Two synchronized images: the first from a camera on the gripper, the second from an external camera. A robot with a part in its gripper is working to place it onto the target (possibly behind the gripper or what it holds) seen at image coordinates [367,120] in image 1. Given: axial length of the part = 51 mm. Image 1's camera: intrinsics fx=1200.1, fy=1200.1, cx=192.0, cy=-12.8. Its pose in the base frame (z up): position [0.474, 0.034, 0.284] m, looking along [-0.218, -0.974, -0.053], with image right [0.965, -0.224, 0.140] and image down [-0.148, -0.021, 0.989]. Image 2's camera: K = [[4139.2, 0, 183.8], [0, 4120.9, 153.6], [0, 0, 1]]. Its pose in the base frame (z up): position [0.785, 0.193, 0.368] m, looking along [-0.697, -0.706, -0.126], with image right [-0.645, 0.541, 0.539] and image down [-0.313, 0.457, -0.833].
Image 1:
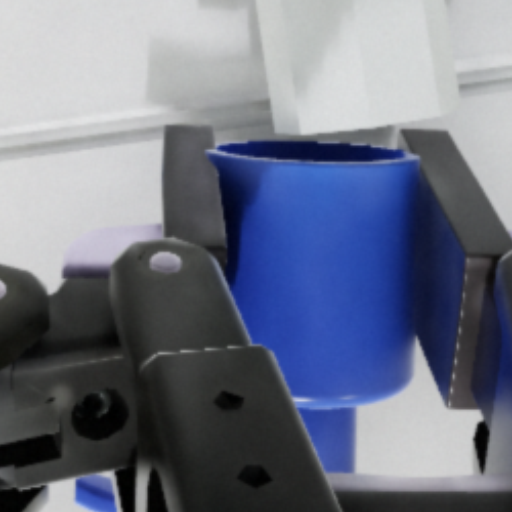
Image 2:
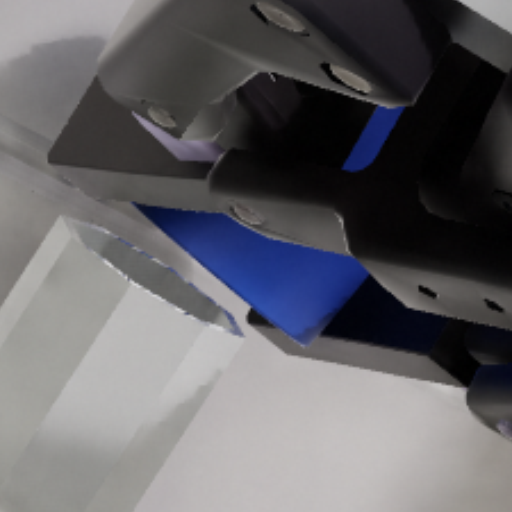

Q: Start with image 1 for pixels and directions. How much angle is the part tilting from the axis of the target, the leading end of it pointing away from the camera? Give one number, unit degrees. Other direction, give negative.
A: 0
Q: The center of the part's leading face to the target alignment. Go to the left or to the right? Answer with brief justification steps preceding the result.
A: Leading end at (311, 150), target at (367, 120)
Gap along the axis ≈ 3.3 mm
Pushed straight on, it lands at (307, 126)
Its miss has a component of 60.3 px to the left
Scale that way ≈ 7.34 px/mm
Offset = 60.3 / 7.34 = 8.2 mm
So: right
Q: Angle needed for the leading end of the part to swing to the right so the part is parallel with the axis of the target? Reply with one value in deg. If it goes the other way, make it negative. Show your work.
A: Leading end at (311, 150)
30 mm back along its center line: (306, 369)
If it were straight, that would be at (342, 368)
The difference has a component of 36.1 px to the left
At about 7.28 px/mm, that's 36.1 / 7.28 = 5.0 mm
Its rear end leans asin(5.0 / 30) = 10° that way, so its leading end points to the right
So: -10
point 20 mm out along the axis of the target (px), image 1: (389, 268)
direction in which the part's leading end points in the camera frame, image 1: [0.02, -1.00, 0.03]
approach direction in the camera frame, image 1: [-0.14, -0.99, 0.05]
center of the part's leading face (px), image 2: (206, 263)
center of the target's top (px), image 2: (152, 275)
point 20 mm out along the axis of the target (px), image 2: (249, 127)
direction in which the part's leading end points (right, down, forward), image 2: [-0.65, 0.76, 0.02]
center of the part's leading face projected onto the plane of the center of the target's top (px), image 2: (190, 287)
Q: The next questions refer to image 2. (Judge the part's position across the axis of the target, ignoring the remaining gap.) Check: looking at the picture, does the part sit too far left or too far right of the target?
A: Too far right
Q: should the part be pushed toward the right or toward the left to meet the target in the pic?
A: toward the left
